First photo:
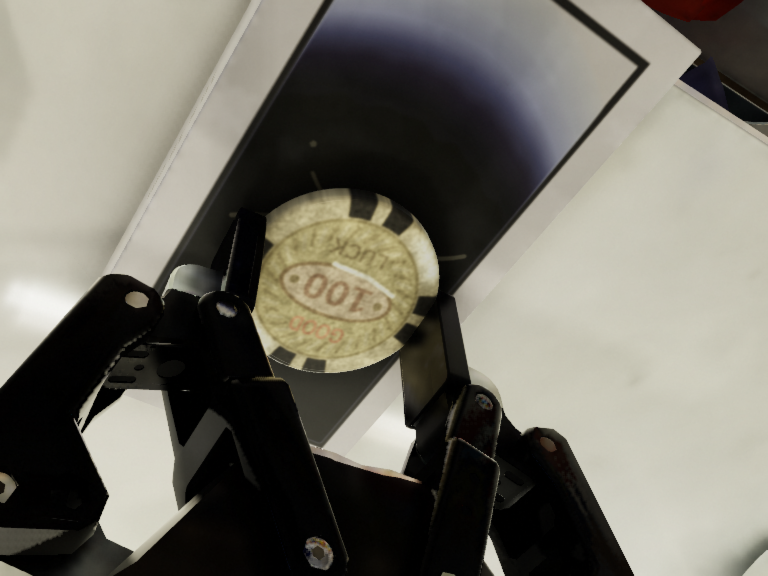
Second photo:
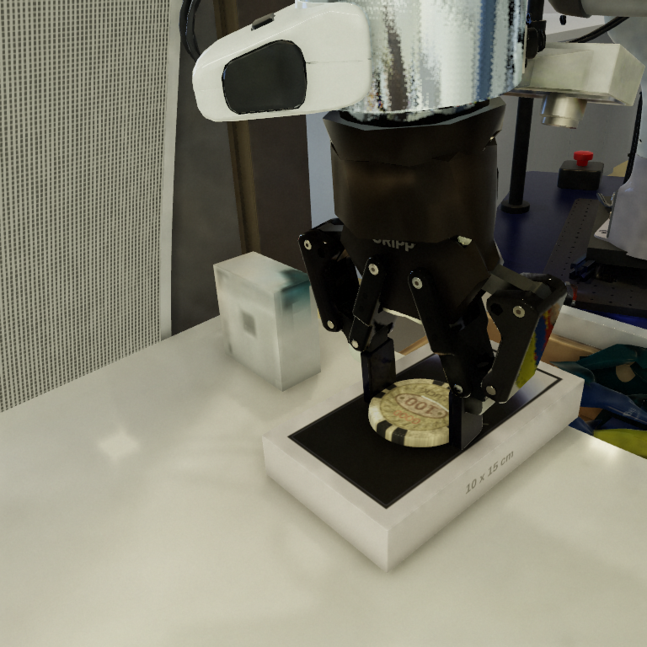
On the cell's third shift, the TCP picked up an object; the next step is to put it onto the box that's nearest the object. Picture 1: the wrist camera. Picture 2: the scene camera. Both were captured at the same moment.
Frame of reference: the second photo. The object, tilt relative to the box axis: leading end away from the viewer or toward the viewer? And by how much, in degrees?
0.9° toward

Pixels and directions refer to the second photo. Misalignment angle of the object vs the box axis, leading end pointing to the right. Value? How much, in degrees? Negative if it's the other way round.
-0.4

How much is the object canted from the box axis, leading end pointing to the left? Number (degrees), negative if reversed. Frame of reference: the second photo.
0.4

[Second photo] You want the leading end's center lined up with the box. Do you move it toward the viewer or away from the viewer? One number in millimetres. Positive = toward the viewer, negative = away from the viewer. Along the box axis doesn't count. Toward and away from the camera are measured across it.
-14.8

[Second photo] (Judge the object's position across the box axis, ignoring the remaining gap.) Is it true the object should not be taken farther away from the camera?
No

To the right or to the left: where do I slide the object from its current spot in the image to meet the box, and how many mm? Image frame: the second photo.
To the right, 5.9 mm

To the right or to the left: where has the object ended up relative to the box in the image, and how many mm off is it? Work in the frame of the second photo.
To the left, 5.9 mm
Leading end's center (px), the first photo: [334, 280]
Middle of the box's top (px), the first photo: [349, 227]
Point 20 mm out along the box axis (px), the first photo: [353, 266]
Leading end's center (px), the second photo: [419, 415]
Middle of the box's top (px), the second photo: [430, 405]
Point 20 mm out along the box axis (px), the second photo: [431, 377]
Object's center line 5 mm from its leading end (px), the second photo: [420, 408]
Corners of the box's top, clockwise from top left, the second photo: [260, 434], [458, 325], [586, 378], [387, 531]
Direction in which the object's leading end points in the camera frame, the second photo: [0.04, 0.88, 0.46]
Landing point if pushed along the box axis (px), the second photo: [419, 420]
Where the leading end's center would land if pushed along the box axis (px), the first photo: [334, 273]

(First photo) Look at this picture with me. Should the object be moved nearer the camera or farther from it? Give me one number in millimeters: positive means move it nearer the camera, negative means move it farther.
+15.1 mm

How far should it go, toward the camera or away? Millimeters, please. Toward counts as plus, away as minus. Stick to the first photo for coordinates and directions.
+15.1 mm
